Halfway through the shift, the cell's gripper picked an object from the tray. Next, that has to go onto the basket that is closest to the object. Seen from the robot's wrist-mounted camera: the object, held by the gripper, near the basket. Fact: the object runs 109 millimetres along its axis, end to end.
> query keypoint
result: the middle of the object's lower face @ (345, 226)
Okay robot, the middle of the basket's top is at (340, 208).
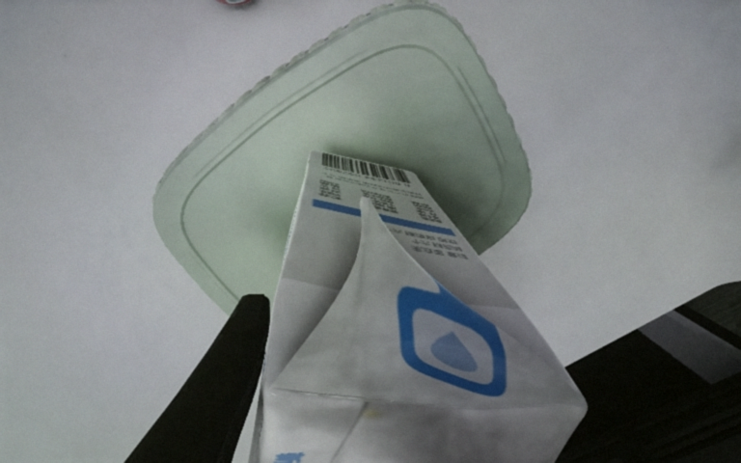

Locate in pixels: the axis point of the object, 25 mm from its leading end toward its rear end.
(346, 255)
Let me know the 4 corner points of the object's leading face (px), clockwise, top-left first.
(311, 146), (410, 170), (372, 288), (288, 275)
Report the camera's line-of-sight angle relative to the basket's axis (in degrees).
15.3
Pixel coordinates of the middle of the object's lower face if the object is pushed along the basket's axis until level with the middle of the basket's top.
(347, 216)
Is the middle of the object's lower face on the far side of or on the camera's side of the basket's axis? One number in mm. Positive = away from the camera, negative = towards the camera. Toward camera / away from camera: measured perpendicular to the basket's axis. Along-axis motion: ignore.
3.1
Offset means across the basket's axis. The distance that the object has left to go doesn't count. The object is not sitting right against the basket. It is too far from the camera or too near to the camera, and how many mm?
Too far from the camera, by 3.1 mm.
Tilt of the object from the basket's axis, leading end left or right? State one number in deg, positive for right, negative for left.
-6.5
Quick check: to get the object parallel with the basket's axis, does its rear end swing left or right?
left
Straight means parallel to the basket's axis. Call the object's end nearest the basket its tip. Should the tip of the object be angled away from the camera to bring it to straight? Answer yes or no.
yes
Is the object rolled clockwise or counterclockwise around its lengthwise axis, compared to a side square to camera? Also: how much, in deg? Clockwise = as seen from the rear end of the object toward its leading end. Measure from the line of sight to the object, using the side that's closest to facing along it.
14.5° clockwise
